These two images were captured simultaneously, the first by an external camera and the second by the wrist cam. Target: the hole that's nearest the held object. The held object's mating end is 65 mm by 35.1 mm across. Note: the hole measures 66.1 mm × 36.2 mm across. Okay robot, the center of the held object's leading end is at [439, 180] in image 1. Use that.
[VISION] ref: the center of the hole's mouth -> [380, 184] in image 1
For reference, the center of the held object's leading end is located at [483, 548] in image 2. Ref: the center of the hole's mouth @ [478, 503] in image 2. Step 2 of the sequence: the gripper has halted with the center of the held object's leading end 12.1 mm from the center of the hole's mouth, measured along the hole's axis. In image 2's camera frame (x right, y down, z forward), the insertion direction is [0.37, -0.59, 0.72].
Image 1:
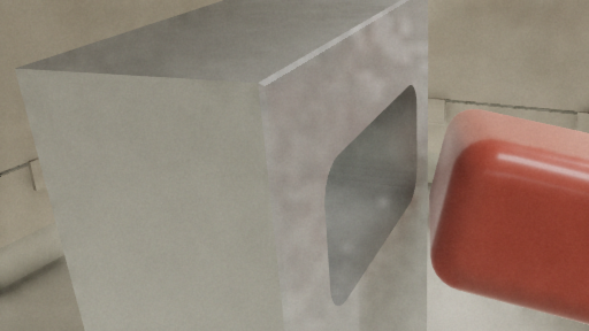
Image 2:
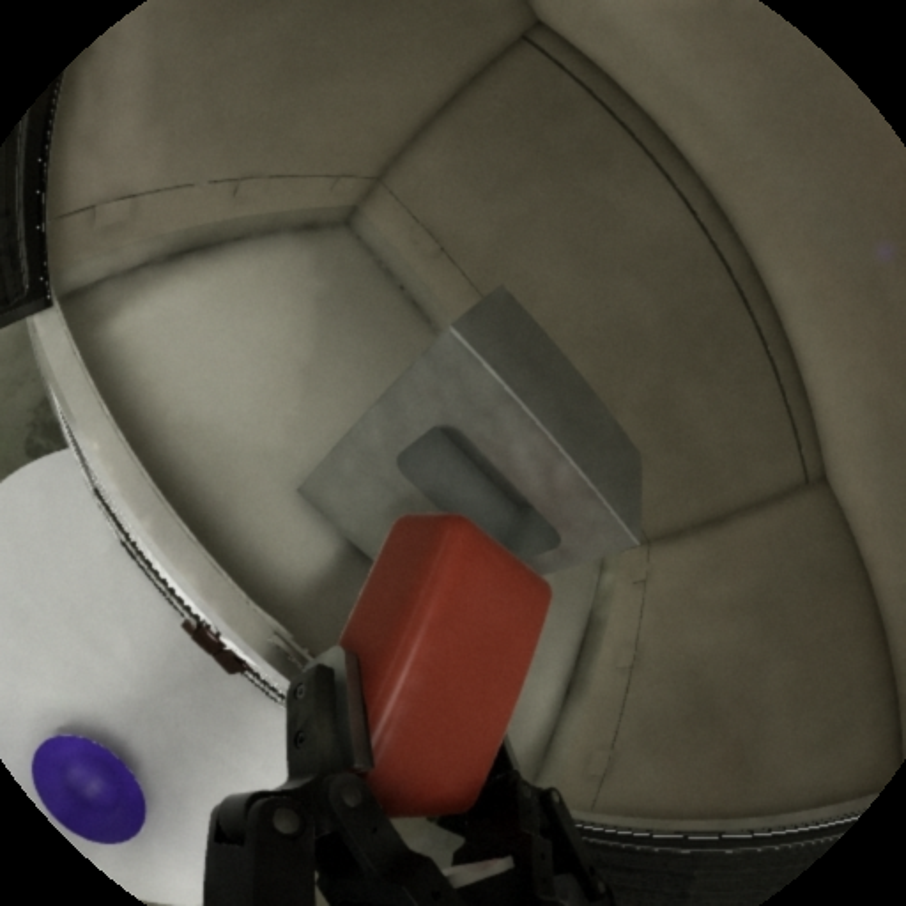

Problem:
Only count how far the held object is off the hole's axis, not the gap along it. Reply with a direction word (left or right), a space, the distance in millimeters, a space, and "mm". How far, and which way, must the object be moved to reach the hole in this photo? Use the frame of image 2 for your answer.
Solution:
left 8.7 mm
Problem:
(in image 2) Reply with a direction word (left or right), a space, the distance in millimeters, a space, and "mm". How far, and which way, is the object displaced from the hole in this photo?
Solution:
right 8.7 mm
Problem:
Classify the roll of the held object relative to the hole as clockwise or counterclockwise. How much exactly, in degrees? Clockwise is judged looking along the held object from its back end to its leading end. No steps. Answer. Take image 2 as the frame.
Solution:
13° clockwise
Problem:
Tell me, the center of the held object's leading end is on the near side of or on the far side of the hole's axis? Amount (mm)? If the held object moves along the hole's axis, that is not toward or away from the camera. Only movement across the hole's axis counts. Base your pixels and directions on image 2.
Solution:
8.0 mm to the far side
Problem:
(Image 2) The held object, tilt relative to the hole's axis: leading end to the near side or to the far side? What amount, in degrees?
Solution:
18° to the near side
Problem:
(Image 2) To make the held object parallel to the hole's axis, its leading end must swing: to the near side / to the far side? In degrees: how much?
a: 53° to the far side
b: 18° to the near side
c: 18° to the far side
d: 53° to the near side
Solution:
c
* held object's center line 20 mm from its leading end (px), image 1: [517, 199]
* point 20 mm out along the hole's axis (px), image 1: [460, 194]
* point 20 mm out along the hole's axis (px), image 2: [458, 543]
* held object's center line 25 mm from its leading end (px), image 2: [459, 612]
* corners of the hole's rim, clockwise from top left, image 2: [389, 461], [446, 416], [569, 544], [501, 566]
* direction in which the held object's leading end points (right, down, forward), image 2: [0.35, -0.80, 0.49]
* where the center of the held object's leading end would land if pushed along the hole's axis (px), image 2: [493, 525]
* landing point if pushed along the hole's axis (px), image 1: [394, 175]
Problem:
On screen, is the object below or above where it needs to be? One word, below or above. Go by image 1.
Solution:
above
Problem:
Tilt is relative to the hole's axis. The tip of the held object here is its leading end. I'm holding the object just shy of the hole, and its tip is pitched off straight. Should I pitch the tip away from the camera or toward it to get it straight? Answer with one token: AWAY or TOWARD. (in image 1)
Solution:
AWAY
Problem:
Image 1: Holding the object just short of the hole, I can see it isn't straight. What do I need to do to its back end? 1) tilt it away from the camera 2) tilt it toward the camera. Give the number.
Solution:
2
